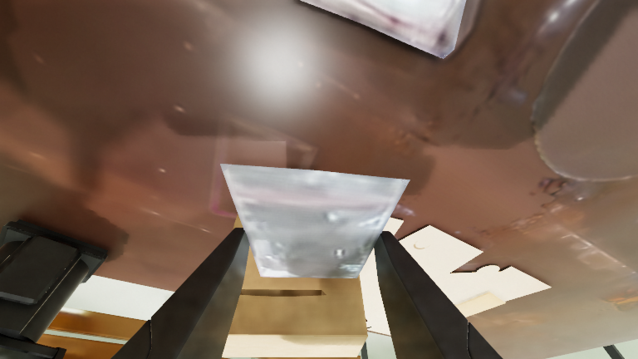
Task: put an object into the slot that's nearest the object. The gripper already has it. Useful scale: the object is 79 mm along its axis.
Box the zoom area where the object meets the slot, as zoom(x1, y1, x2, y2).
zoom(210, 80, 470, 340)
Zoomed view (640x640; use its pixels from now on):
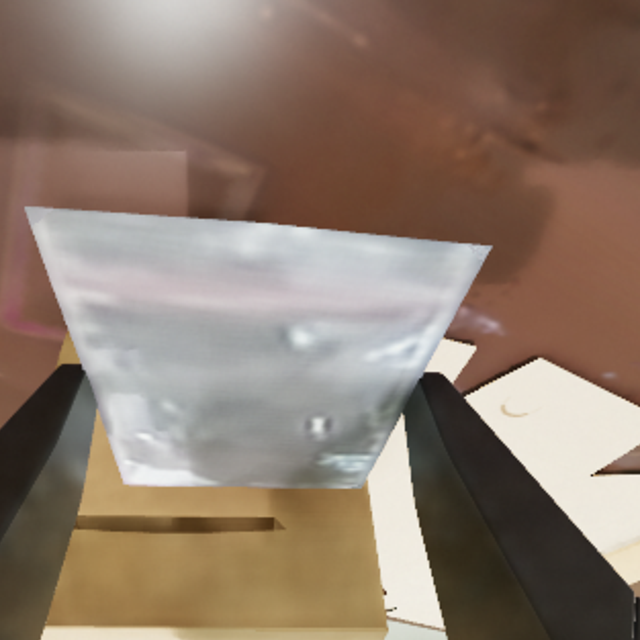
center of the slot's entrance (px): (172, 524)
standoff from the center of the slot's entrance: 16.7 mm
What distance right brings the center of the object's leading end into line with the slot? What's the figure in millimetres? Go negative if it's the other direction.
-15.4
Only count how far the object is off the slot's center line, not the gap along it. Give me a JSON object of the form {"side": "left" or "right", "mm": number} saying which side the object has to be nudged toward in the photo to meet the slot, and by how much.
{"side": "left", "mm": 15.4}
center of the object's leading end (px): (243, 485)
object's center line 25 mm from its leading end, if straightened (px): (245, 416)
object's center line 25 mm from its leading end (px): (245, 433)
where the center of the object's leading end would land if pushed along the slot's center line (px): (243, 521)
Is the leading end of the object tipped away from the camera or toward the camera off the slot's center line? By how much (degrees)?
away, 7°
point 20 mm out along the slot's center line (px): (165, 480)
